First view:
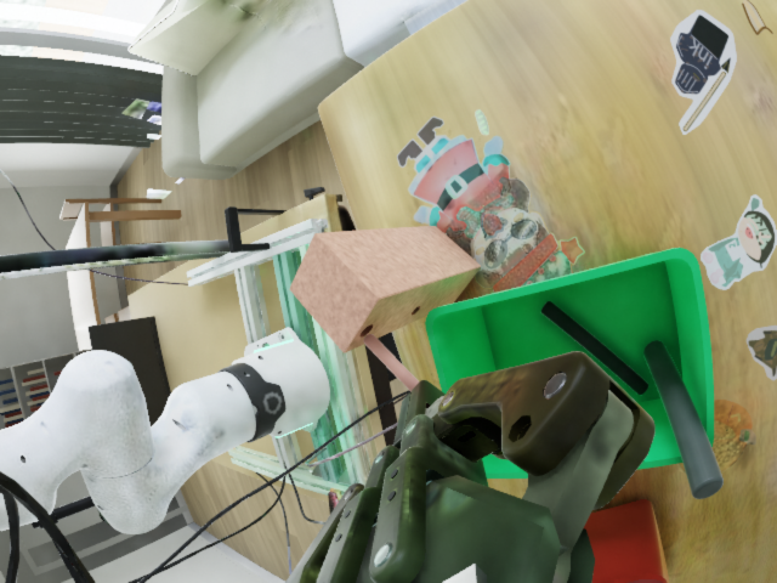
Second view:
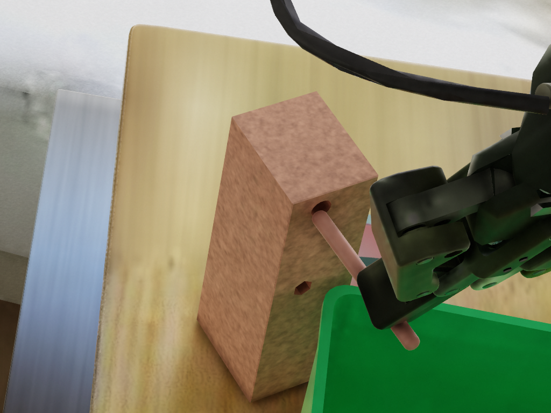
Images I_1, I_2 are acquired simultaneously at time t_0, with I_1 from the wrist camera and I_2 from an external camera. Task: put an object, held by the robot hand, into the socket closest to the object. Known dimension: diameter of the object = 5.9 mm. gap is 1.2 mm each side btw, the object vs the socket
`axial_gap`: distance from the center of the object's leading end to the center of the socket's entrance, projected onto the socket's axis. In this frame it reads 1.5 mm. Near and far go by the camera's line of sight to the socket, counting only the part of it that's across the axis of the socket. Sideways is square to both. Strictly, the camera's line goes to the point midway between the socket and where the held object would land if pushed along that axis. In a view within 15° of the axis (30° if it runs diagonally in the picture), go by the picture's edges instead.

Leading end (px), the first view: (366, 336)
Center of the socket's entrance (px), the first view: (366, 330)
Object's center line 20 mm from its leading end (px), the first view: (395, 366)
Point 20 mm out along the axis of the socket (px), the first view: (395, 361)
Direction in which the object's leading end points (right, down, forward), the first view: [-0.68, -0.65, 0.35]
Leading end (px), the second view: (317, 214)
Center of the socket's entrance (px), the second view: (321, 208)
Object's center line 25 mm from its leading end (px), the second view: (353, 263)
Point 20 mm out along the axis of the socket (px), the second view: (348, 248)
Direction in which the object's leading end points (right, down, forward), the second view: [-0.50, -0.69, 0.52]
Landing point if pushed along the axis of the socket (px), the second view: (314, 211)
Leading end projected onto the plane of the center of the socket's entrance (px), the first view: (364, 334)
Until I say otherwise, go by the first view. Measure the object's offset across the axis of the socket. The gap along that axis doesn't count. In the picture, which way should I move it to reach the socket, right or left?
right
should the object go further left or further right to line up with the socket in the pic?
further right
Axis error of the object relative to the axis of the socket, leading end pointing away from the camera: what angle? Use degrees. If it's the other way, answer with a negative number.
1
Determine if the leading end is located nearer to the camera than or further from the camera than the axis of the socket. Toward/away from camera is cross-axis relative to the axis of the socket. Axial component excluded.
Further
